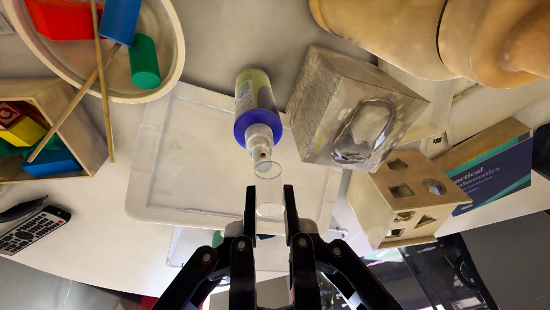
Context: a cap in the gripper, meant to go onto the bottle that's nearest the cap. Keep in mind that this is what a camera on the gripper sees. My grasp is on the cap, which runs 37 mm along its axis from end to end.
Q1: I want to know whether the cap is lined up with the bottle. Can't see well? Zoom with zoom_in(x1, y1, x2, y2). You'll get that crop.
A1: zoom_in(210, 130, 310, 230)
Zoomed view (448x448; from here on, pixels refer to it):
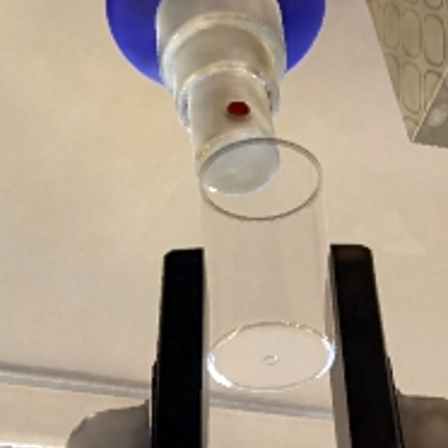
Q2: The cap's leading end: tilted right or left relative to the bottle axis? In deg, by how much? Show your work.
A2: Leading end at (260, 180)
30 mm back along its center line: (268, 322)
If it were straight, that would be at (279, 310)
The difference has a component of 12.5 px left
At about 6.24 px/mm, that's 12.5 / 6.24 = 2.0 mm
Its back end leans asin(2.0 / 30) = 4° that way, so its leading end points right
Answer: right, 4°
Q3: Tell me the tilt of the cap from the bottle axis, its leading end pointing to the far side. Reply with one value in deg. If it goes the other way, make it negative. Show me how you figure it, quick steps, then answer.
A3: Leading end at (260, 180)
30 mm back along its center line: (268, 322)
If it were straight, that would be at (279, 310)
The difference has a component of 10.8 px to the far side
At about 3.95 px/mm, that's 10.8 / 3.95 = 2.7 mm
Its back end leans asin(2.7 / 30) = 5° that way, so its leading end points to the near side
Answer: -5
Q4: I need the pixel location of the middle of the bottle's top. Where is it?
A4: (237, 166)
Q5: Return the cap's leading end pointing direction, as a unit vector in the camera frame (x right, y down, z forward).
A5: [-0.07, -0.71, 0.71]
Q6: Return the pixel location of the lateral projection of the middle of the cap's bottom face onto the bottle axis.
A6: (239, 181)
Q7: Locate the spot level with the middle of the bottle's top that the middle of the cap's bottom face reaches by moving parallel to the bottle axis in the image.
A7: (258, 166)
